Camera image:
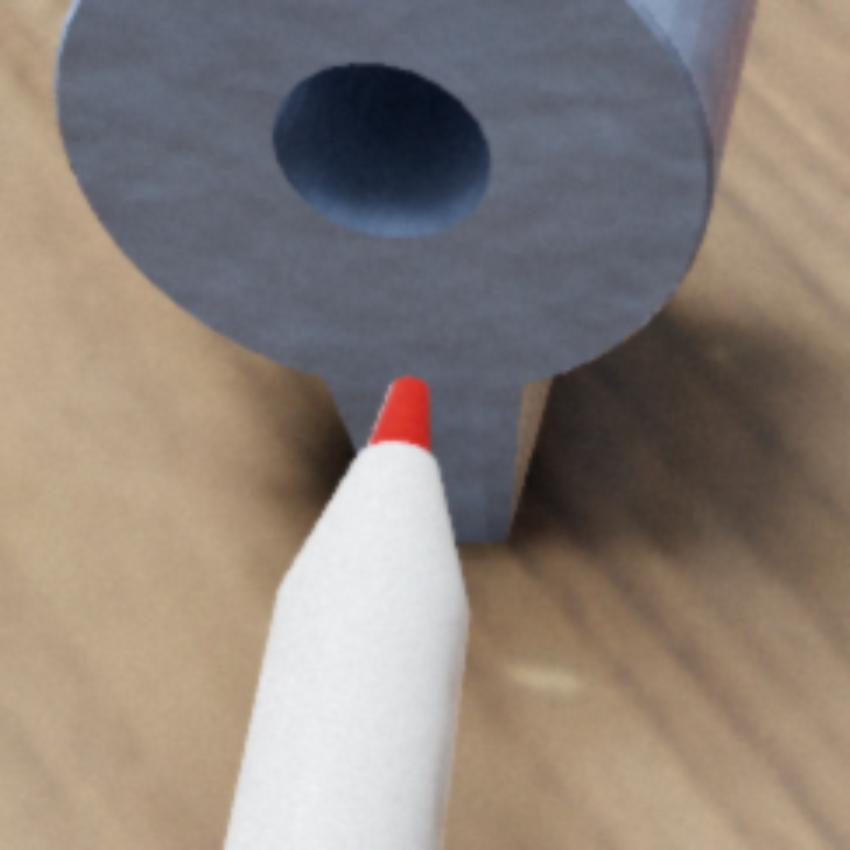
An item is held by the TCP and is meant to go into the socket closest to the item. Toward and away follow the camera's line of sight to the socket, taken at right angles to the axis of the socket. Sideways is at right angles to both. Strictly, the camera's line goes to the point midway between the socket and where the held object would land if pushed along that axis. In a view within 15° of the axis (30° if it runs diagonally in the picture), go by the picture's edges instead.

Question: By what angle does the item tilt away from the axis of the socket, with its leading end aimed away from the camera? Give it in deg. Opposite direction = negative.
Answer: -6
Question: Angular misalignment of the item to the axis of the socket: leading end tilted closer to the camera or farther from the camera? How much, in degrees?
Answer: 6 degrees closer
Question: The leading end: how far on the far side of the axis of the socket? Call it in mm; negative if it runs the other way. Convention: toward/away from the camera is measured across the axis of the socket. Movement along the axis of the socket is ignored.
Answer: 1
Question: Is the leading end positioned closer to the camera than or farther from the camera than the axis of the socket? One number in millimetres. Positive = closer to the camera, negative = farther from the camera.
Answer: -1
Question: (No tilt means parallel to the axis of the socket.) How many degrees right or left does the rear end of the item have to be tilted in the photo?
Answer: 7° left.
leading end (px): (411, 376)
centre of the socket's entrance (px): (381, 152)
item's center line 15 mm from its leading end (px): (378, 578)
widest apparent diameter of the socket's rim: 224 px
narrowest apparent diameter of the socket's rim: 167 px
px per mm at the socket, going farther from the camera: 11.5
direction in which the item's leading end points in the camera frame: [0.00, -0.69, 0.73]
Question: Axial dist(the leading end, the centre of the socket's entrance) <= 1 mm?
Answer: no
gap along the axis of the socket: 17 mm
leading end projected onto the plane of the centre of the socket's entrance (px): (470, 200)
